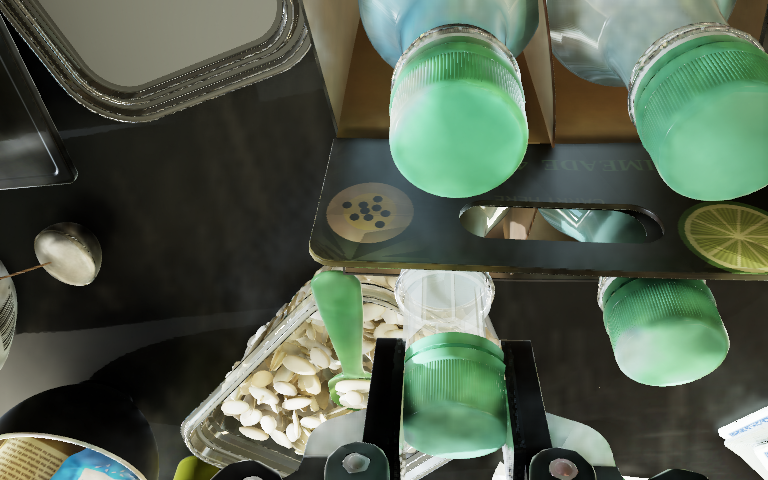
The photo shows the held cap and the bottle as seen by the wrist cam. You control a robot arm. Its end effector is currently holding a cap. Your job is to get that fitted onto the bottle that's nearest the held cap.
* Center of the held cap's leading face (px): [453, 362]
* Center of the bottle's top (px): [444, 345]
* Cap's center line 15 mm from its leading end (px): [454, 418]
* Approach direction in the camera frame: [0.06, -0.65, 0.75]
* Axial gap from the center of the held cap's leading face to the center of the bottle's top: 3.2 mm
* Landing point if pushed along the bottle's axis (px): [453, 351]

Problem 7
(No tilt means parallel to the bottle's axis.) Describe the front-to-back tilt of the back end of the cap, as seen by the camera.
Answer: Leaning away from the camera

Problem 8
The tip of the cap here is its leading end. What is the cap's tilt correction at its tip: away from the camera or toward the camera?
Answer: The tip needs 4.6° away from the camera.

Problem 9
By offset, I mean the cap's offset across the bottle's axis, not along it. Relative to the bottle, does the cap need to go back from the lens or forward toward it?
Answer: Forward toward the lens, 2.4 mm.

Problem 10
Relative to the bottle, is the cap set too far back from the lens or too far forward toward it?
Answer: Too far back from the lens, 2.4 mm.
